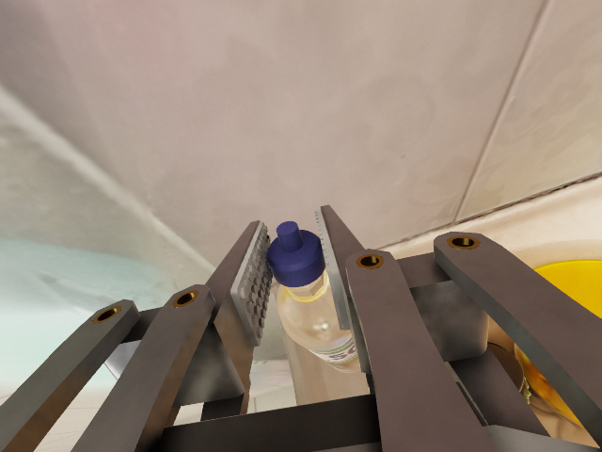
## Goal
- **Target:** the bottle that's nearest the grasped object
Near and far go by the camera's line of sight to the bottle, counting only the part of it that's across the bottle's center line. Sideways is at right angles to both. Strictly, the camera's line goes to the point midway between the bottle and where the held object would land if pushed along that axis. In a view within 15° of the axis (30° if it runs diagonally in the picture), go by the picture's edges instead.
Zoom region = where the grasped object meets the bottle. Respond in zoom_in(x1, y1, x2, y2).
zoom_in(250, 210, 350, 310)
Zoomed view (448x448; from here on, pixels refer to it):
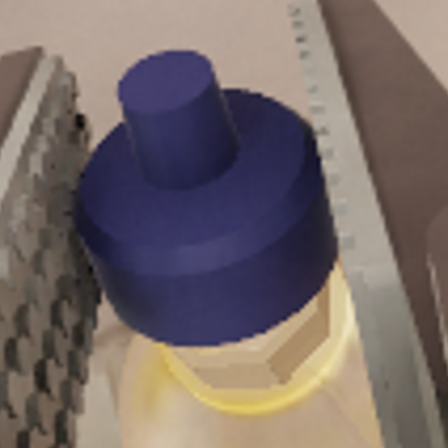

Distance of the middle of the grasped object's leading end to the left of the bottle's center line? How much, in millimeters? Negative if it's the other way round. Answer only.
-0.6
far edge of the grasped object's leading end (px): [173, 179]
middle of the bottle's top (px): [233, 281]
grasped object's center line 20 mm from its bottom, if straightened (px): [156, 143]
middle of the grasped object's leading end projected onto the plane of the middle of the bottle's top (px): [237, 275]

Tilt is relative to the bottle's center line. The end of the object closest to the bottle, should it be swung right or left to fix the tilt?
It should be swung right.

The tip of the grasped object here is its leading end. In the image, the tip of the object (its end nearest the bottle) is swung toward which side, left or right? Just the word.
left
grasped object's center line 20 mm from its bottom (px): [170, 97]
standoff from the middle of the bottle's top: 6.8 mm

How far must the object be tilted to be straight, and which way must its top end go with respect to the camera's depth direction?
13 degrees, top end toward the camera

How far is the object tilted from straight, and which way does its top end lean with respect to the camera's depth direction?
13 degrees, top end away from the camera
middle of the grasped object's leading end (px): [219, 247]
